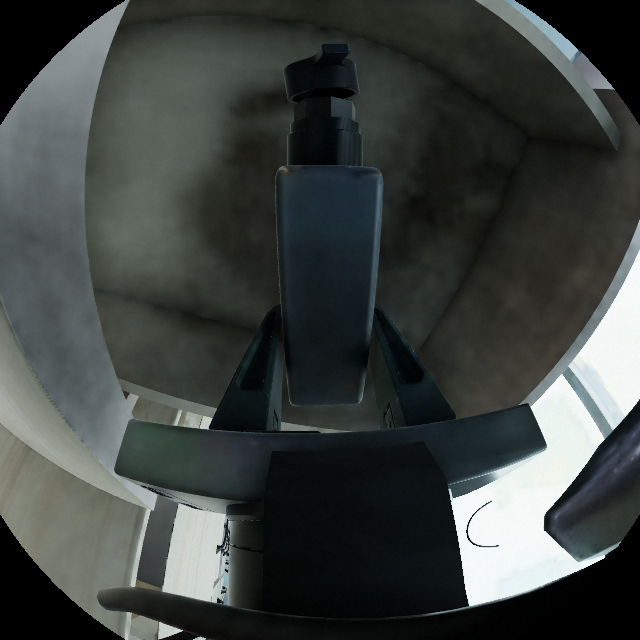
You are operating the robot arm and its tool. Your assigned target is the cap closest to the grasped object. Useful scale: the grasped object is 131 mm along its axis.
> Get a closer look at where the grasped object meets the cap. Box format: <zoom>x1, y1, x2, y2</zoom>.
<zoom>200, 30, 460, 290</zoom>
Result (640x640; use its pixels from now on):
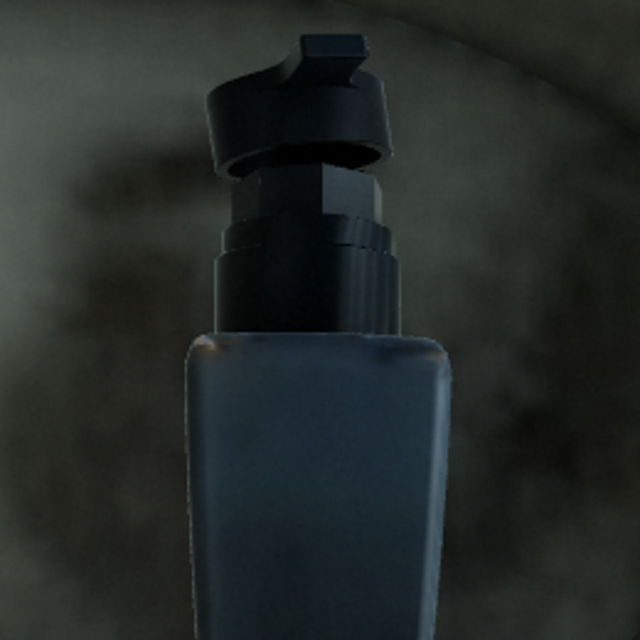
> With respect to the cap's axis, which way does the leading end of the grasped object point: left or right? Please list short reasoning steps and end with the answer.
Leading end at [308, 187]
50 mm back along its center line: [307, 463]
If it were straight, that would be at [341, 456]
The difference has a component of 33.8 px left
At about 5.65 px/mm, that's 33.8 / 5.65 = 6.0 mm
Its rear end leans asin(6.0 / 50) = 7° that way, so its leading end points right
=> right
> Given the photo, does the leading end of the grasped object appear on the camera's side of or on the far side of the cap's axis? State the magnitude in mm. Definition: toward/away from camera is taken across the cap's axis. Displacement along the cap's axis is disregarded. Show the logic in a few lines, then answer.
Leading end at [308, 187], cap at [304, 162]
Gap along the axis ≈ 5.7 mm
Pushed straight in, it lands at [304, 157]
Its miss has a component of 5.1 px towards the camera
Scale that way ≈ 1.27 px/mm
Offset = 5.1 / 1.27 = 4.0 mm
=> 4.0 mm to the camera's side
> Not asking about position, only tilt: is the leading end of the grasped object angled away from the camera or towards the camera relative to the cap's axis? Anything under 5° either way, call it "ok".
away
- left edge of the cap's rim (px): [227, 173]
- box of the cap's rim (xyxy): [228, 142, 381, 179]
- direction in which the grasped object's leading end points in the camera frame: [0.00, -0.88, -0.48]
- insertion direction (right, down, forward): [-0.12, -0.81, -0.58]
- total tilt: 10°
